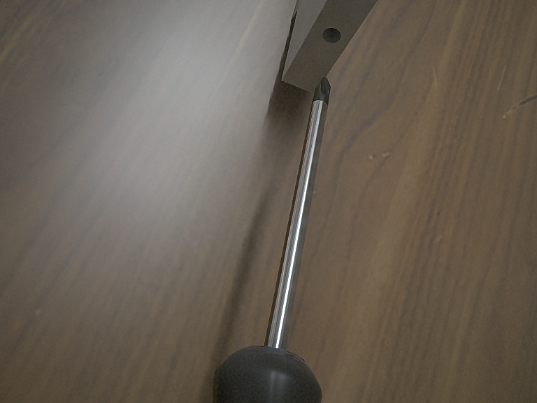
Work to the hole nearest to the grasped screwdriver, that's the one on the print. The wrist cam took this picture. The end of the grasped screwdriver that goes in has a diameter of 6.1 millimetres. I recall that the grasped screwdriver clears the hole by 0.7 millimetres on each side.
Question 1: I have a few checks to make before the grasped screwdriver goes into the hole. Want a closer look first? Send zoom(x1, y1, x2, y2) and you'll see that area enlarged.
zoom(240, 0, 390, 150)
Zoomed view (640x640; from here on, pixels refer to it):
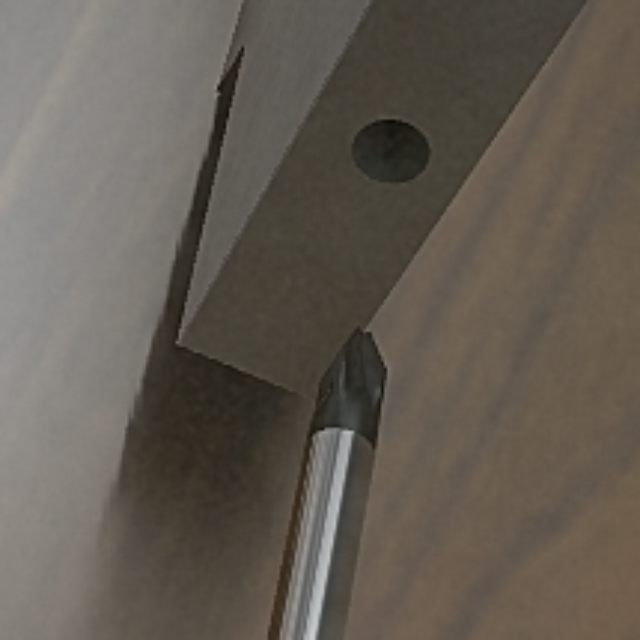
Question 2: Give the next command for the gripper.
Move the grasped screwdriver 2 mm away from the camera. Then slide it straight in.
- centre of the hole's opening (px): x=390, y=151
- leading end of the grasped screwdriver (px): x=361, y=334
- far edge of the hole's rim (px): x=385, y=183
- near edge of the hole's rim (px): x=396, y=119
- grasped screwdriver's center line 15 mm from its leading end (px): x=337, y=462
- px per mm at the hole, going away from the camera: 8.6
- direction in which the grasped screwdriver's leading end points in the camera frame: [0.19, -0.84, 0.51]
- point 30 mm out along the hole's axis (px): x=351, y=384
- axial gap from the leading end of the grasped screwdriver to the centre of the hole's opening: 26 mm
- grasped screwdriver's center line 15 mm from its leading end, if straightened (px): x=339, y=464
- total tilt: 1 degree
